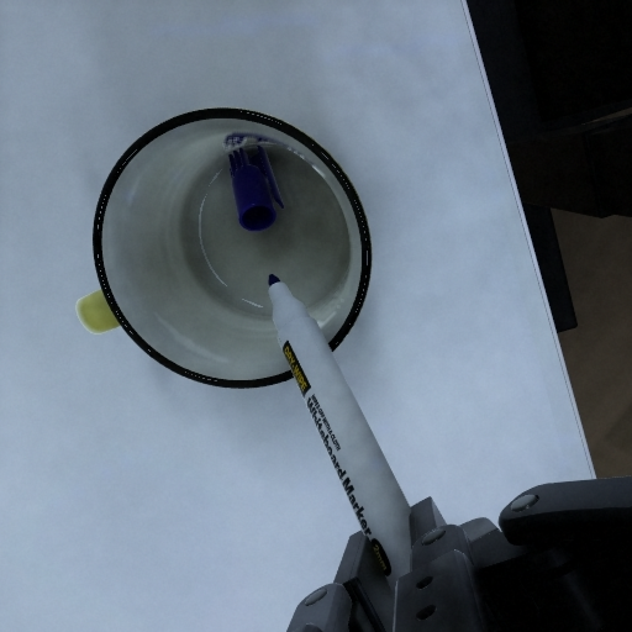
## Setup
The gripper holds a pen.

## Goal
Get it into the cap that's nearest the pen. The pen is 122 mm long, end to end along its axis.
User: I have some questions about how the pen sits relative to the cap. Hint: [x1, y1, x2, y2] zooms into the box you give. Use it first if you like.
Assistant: [140, 150, 350, 360]
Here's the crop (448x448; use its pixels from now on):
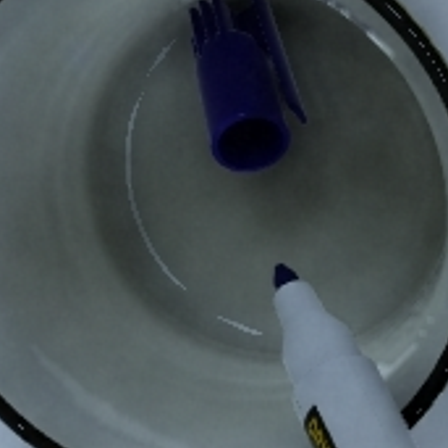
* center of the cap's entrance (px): (251, 143)
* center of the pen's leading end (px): (278, 265)
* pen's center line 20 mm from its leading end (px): (317, 347)
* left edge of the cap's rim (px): (218, 151)
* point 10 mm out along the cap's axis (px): (260, 179)
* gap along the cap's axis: 33.3 mm
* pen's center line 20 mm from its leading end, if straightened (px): (301, 355)
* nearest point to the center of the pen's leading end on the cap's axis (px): (283, 271)
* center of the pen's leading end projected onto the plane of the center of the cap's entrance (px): (246, 137)

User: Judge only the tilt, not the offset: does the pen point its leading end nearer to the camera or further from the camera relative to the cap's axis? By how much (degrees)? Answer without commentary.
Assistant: 2° further
